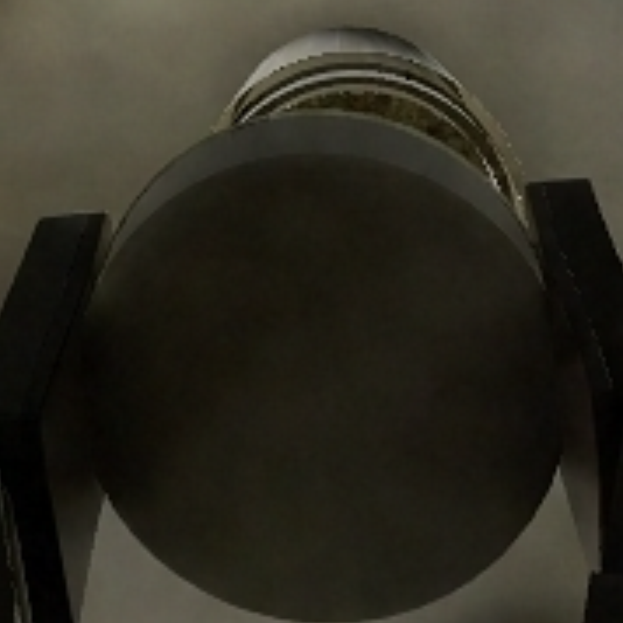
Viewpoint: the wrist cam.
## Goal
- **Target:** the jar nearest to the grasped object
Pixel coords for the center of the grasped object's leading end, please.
(321, 329)
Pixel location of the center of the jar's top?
(358, 245)
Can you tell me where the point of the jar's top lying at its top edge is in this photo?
(357, 74)
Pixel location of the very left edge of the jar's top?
(190, 243)
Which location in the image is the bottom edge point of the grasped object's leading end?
(323, 544)
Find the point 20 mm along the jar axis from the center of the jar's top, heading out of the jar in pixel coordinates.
(361, 284)
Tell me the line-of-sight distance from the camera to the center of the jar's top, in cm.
17.2 cm
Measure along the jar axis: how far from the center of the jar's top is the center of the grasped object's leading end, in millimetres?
Unclear when looking along the axis: roughly 19 to 37 mm. A side view would settle it.
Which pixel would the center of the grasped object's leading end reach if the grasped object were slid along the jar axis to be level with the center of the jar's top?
(323, 274)
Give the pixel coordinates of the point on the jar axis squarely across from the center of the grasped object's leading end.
(363, 296)
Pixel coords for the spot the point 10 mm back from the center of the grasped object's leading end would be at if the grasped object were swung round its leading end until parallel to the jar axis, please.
(320, 357)
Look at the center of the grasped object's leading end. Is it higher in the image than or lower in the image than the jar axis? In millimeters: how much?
3.3 mm lower
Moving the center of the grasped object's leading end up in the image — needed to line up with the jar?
yes
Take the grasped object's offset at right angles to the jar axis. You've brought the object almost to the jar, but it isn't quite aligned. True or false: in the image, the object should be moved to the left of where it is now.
False
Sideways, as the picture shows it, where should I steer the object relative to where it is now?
Further right
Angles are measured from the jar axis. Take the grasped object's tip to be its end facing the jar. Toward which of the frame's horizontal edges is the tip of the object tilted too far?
Toward the top edge
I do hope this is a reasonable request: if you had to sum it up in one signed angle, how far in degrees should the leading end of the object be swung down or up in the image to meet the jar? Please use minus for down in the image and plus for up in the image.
-11°
